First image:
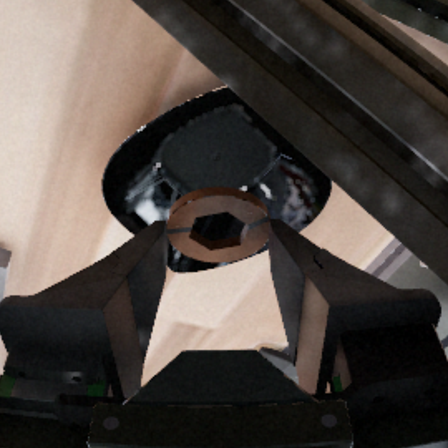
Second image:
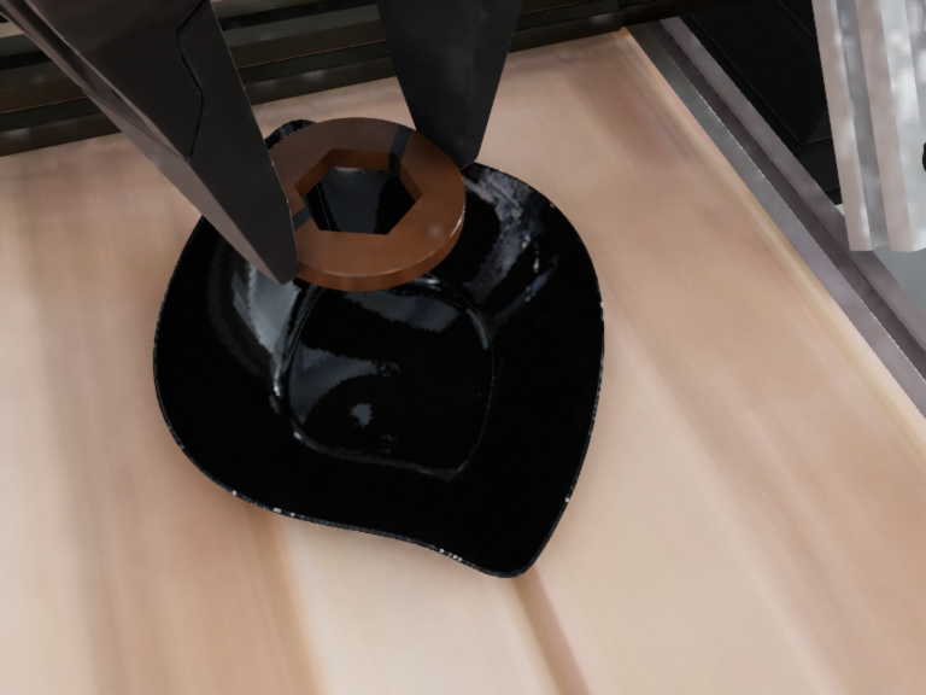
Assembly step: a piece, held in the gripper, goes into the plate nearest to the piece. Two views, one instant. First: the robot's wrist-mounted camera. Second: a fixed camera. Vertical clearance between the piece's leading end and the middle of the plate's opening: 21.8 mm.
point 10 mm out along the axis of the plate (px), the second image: (386, 278)
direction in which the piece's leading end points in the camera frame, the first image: [-0.03, -0.59, 0.81]
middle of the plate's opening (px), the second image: (386, 309)
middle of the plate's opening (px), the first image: (216, 193)
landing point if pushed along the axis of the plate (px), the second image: (363, 283)
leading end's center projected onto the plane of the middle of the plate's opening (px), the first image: (218, 179)
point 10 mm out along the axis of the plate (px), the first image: (216, 212)
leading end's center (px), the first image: (218, 221)

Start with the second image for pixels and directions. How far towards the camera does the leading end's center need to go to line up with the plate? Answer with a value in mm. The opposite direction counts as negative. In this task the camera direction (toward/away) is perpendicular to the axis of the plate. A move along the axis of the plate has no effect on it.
6.5

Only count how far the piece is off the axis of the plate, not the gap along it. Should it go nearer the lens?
Yes
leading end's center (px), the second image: (359, 208)
